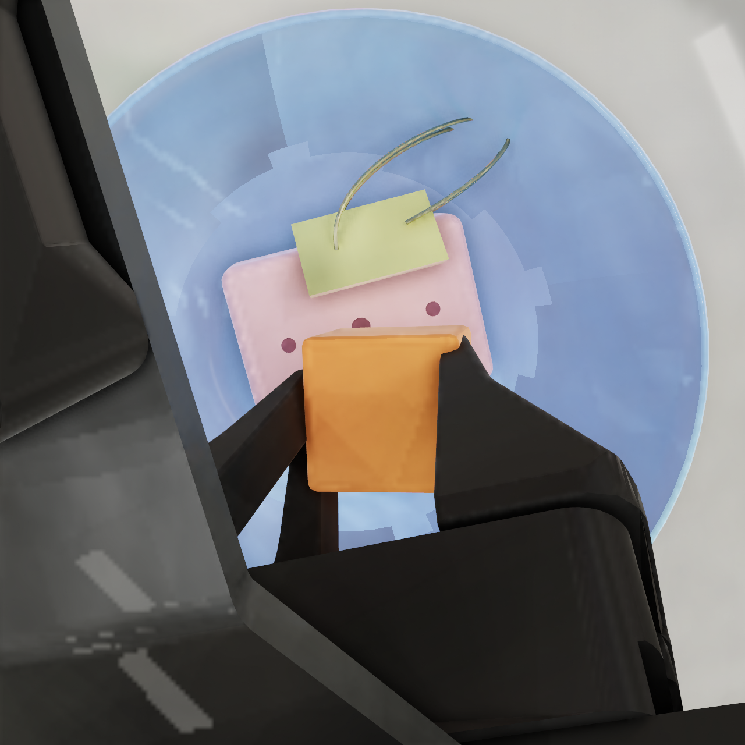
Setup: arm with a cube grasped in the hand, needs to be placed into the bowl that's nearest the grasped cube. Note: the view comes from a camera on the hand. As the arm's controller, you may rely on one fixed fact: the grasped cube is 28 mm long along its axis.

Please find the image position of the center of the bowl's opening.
(373,376)
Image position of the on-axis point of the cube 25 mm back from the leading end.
(382,413)
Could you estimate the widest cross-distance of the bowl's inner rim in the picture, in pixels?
687 px
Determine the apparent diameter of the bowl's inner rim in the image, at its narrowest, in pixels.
674 px
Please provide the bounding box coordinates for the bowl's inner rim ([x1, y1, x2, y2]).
[17, 19, 699, 699]
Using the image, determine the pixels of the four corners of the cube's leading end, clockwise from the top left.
(335,327), (471,324), (474,461), (341,460)
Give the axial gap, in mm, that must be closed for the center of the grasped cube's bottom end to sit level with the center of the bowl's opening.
Hard to tell when looking along the axis: about 0 to 14 mm. A look from the side would help.
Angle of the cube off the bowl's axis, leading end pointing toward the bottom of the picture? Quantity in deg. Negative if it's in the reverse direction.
1.3
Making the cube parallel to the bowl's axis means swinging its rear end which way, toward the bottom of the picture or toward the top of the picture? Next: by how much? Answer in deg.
Down, 1.3 deg
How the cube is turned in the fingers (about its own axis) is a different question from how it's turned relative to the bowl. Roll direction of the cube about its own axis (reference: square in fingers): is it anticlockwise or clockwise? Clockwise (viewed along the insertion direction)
Clockwise
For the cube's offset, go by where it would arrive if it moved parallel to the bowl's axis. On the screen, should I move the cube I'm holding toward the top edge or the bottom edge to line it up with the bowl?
top
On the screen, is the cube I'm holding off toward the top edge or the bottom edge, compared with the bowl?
bottom
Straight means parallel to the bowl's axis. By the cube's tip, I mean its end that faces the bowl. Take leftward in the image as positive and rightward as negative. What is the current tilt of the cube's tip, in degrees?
-16.8°
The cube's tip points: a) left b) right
b
